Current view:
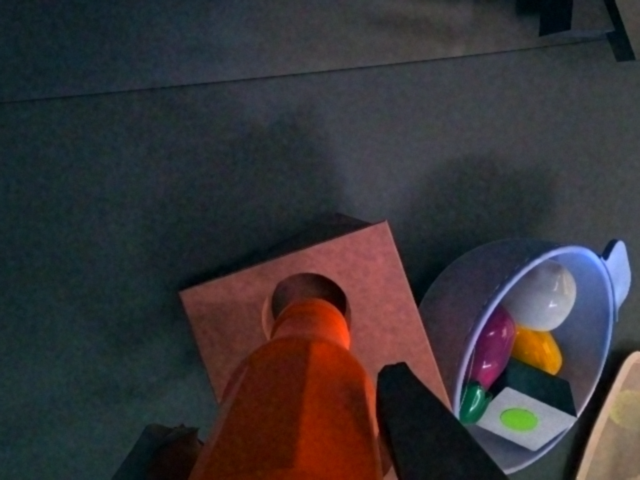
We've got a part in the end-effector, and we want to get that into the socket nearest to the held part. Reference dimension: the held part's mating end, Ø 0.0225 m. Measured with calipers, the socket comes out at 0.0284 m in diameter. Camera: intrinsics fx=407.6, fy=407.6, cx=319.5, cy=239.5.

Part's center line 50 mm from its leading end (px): (292, 461)

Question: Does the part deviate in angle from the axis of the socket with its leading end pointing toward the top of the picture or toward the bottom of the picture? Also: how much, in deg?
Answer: Up, 10°
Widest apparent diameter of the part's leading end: 73 px
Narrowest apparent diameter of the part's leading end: 68 px
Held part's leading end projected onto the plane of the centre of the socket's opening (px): (312, 319)
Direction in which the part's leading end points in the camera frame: [0.04, -0.18, 0.98]
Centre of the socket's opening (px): (306, 317)
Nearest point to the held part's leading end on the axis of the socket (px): (304, 328)

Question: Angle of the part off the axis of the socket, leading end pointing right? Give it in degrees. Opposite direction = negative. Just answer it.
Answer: 2

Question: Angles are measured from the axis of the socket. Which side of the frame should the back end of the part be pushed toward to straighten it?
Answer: Right
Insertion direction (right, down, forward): [0.00, 0.00, 1.00]
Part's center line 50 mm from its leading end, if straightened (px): (303, 404)
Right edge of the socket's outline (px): (351, 317)
